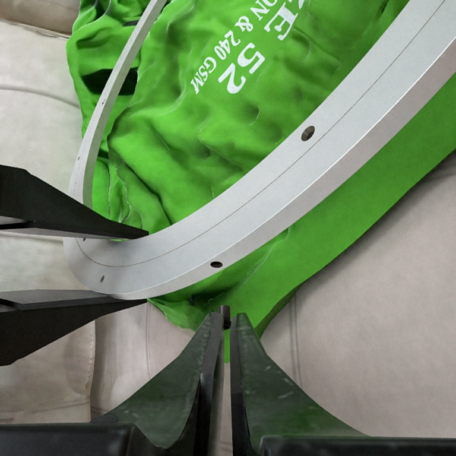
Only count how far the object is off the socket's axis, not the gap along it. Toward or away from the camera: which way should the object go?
Toward the camera
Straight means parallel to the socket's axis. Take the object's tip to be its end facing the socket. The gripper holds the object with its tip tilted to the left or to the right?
The tip is tilted to the left.
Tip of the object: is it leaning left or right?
Left.
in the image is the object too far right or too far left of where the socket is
too far right
